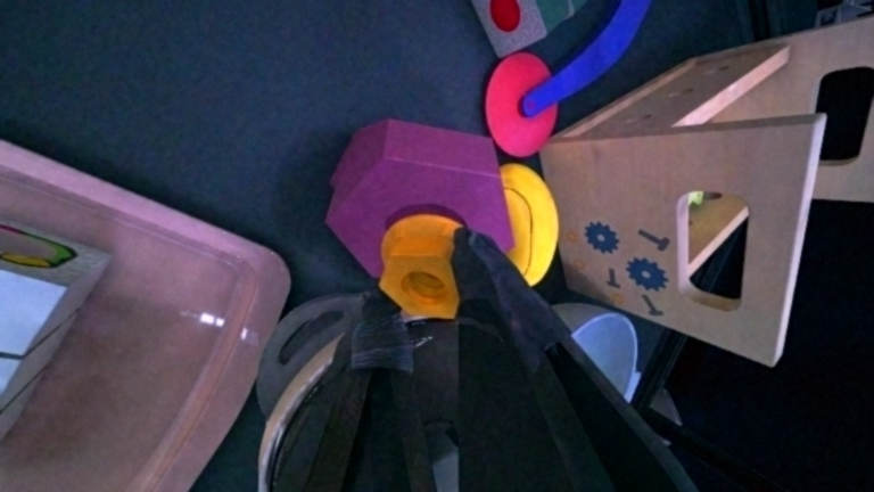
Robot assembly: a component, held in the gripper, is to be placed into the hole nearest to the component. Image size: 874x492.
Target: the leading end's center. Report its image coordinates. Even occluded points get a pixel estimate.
(434, 259)
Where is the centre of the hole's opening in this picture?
(425, 236)
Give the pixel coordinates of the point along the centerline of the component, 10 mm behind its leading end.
(426, 282)
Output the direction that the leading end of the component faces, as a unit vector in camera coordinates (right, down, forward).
[0.24, -0.62, 0.75]
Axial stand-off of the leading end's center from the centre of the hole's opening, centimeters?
2.75 cm
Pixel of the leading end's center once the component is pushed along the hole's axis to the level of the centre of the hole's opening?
(433, 201)
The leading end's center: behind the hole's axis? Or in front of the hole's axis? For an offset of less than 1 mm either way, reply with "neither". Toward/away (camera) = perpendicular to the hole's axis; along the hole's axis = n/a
In front
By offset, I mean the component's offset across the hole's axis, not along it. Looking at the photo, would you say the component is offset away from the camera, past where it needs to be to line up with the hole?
No
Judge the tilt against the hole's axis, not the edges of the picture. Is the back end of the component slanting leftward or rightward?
It slants leftward.
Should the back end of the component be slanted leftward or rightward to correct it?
It should be slanted rightward.
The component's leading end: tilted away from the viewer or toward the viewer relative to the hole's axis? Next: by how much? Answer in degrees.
10.3° away
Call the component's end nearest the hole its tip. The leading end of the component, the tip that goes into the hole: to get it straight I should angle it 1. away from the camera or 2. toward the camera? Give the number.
2
